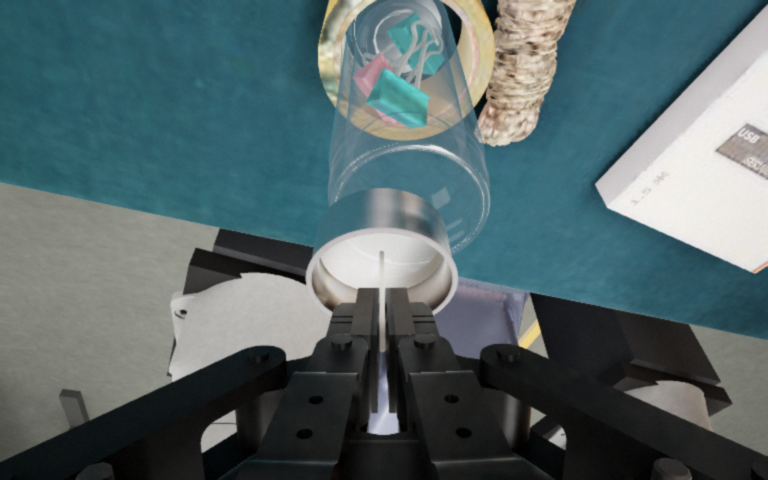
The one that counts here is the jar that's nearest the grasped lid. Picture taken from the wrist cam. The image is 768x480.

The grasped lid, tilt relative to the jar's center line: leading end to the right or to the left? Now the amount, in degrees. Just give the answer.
0.4° left

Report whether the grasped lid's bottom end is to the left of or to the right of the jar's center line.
Left

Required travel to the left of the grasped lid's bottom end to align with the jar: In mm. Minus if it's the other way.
-11

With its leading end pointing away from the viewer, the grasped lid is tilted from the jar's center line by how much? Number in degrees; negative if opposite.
-1.1

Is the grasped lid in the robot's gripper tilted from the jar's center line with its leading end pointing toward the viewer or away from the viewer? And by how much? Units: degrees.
1.1° toward

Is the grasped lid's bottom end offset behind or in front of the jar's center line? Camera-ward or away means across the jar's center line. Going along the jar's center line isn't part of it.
Behind

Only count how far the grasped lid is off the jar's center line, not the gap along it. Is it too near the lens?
No
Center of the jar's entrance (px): [409, 211]
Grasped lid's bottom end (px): [381, 239]
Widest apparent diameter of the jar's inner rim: 143 px
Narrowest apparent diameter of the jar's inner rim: 110 px
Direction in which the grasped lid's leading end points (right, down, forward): [-0.01, -0.70, 0.72]
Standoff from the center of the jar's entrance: 13 mm
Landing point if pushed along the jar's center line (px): [381, 216]
